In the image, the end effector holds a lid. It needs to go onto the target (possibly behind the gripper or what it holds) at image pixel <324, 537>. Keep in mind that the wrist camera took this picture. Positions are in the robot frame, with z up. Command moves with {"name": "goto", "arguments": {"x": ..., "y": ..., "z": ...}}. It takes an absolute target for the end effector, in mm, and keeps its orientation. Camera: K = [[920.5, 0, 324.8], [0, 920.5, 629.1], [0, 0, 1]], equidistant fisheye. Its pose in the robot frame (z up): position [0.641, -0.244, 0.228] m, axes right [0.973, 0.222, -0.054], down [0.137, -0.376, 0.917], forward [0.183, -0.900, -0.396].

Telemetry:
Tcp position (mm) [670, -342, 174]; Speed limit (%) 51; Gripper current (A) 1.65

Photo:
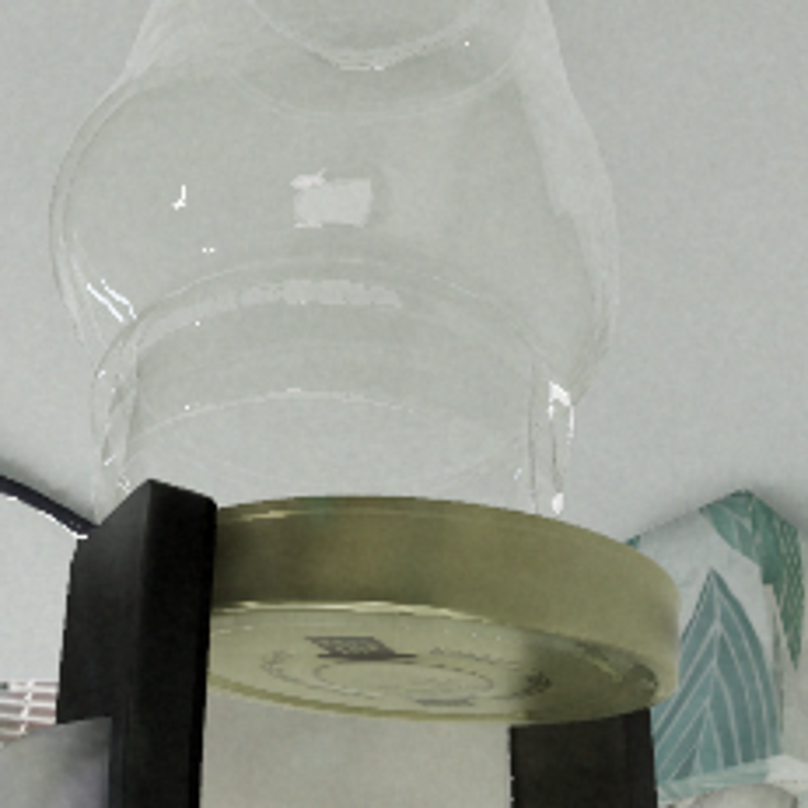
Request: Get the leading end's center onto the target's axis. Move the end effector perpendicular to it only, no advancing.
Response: {"name": "goto", "arguments": {"x": 660, "y": -344, "z": 174}}
